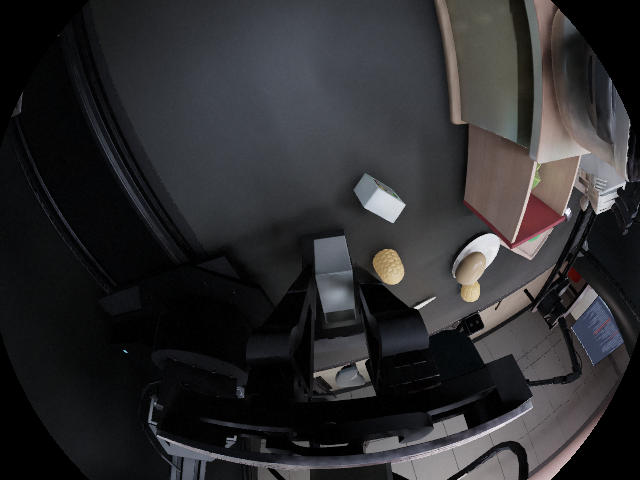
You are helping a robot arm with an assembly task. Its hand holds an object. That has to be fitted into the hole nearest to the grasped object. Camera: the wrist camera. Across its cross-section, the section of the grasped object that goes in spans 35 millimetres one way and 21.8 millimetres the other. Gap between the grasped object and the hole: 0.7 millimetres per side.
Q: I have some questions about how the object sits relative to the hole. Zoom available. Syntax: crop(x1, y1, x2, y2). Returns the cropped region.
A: crop(270, 200, 410, 340)
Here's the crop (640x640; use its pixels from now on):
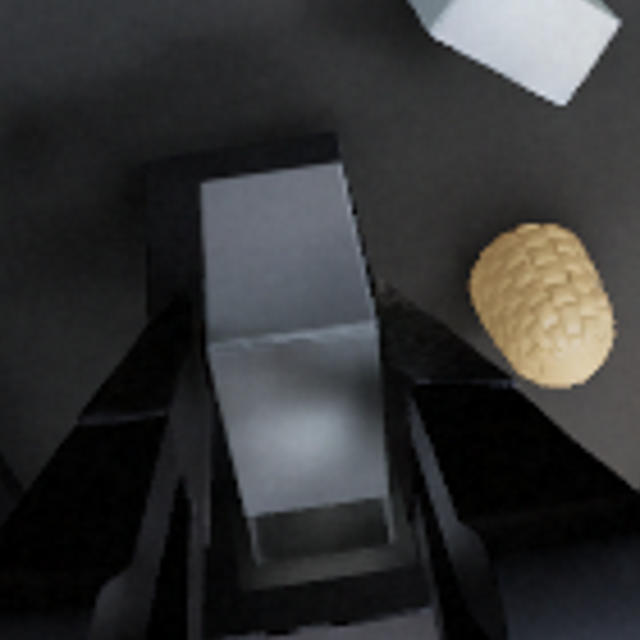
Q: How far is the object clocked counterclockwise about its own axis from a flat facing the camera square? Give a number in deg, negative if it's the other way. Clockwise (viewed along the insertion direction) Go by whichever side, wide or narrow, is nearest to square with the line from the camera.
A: -0.6
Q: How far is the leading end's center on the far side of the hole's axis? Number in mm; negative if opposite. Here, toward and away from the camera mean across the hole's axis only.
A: -2
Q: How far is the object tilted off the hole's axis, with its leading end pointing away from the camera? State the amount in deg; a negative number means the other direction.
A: -1.6
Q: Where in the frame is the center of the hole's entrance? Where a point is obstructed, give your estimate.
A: (312, 463)
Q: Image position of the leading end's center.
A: (305, 420)
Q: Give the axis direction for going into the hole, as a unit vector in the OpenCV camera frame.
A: [0.14, 0.78, 0.62]
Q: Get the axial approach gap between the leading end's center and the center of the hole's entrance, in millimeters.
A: 14
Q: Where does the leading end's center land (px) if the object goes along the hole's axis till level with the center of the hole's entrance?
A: (312, 470)
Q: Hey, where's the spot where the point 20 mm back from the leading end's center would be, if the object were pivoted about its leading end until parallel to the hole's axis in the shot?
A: (294, 333)
